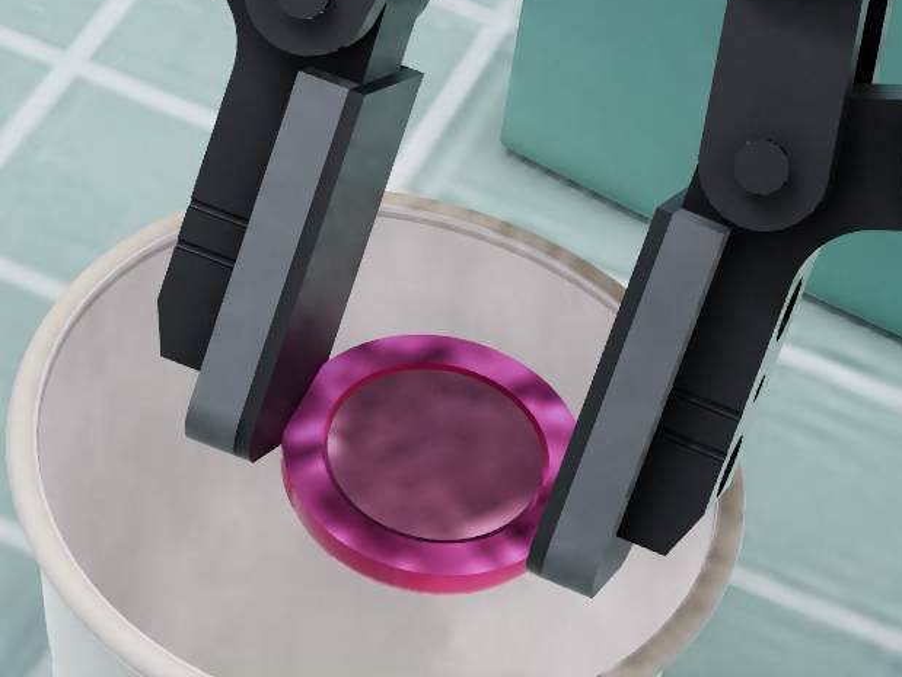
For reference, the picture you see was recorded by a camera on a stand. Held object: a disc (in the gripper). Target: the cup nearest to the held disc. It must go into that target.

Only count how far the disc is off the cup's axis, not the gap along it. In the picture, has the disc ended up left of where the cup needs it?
No
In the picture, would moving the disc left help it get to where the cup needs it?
Yes
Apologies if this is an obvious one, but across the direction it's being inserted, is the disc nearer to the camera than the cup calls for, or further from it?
nearer
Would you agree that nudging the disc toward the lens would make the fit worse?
Yes
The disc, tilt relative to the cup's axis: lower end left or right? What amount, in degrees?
left, 1°
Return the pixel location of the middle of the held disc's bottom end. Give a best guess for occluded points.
(428, 490)
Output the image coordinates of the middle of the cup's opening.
(383, 439)
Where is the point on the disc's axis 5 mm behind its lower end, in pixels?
(434, 457)
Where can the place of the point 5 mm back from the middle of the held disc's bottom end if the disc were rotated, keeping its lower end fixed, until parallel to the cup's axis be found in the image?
(434, 457)
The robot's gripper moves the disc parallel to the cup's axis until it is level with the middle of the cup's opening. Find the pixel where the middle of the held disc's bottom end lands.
(426, 502)
